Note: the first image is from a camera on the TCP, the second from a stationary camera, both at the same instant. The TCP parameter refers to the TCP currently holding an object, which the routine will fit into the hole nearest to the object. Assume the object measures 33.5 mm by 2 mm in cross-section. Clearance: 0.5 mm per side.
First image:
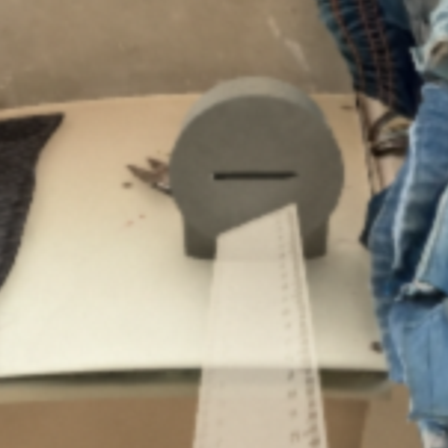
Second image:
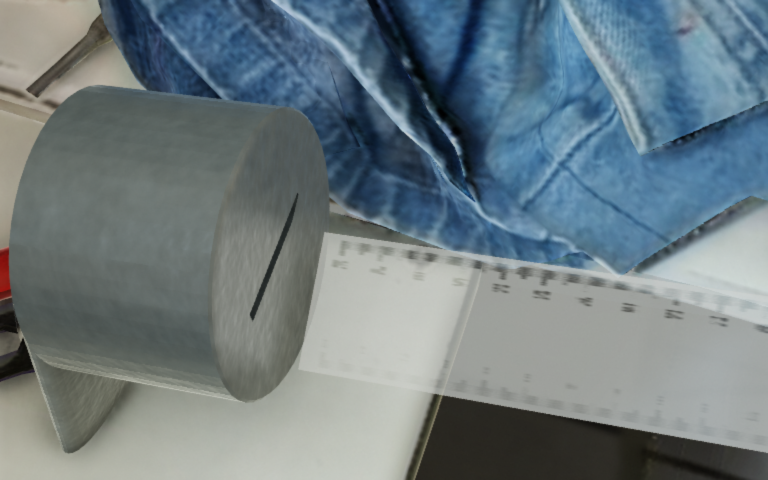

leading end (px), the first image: (257, 221)
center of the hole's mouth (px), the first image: (256, 175)
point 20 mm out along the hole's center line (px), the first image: (256, 189)
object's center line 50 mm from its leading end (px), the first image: (257, 263)
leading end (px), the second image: (312, 300)
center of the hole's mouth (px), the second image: (275, 255)
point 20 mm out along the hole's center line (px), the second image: (356, 267)
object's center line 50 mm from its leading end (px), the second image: (513, 333)
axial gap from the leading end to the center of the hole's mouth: 4.8 mm
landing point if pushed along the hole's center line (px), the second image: (294, 298)
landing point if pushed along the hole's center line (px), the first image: (257, 217)

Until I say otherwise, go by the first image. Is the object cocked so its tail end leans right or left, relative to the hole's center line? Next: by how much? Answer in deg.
0°

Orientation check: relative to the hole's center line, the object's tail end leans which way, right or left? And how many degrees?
0°

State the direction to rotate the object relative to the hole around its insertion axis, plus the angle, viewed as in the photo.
clockwise, 25°

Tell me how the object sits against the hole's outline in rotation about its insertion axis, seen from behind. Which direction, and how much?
Counterclockwise, 25 degrees

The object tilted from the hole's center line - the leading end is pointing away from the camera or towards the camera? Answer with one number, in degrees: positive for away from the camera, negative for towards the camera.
1

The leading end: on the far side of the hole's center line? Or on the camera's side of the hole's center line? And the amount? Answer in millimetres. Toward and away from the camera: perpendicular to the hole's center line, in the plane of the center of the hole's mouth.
far side, 18.6 mm
